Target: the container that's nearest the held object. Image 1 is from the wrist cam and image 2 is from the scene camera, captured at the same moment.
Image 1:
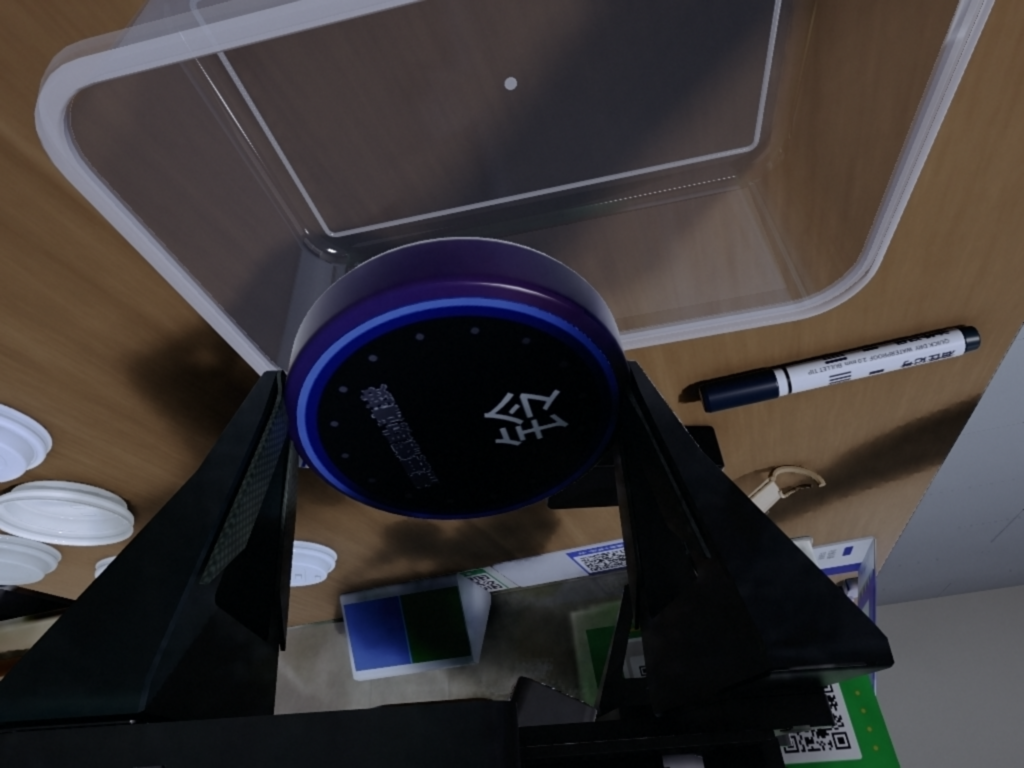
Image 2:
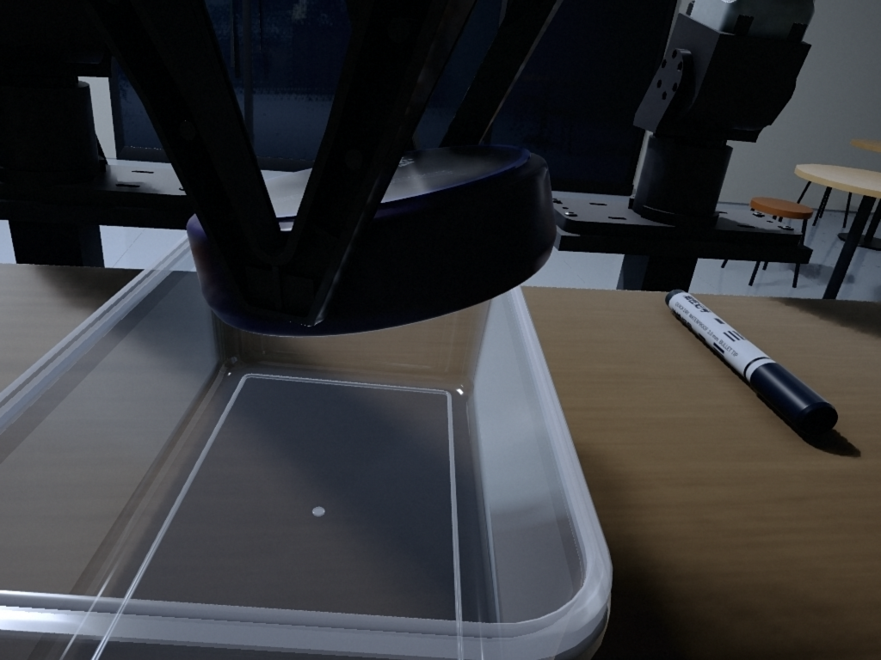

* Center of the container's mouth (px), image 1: (529, 229)
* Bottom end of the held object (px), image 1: (459, 368)
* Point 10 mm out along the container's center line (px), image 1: (533, 257)
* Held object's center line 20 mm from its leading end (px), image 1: (461, 422)
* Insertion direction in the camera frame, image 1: [-0.07, -0.83, 0.55]
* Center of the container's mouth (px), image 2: (324, 326)
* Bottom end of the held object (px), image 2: (384, 268)
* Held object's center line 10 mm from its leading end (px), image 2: (376, 225)
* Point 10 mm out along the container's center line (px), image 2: (325, 293)
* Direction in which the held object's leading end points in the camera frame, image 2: [0.15, 0.92, 0.37]
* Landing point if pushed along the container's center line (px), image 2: (376, 374)
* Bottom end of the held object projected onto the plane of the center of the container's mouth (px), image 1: (456, 288)
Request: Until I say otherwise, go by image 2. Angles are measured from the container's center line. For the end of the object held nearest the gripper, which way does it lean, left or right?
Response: left
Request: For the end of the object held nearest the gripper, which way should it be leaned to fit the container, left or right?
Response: right
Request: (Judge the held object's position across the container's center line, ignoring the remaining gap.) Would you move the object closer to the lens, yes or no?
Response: No
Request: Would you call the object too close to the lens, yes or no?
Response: Yes
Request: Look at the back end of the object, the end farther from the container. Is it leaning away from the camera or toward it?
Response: Away
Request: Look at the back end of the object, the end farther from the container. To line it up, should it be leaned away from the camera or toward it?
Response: Toward it
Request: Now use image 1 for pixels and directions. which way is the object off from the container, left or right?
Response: left
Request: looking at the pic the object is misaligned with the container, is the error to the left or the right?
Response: to the left
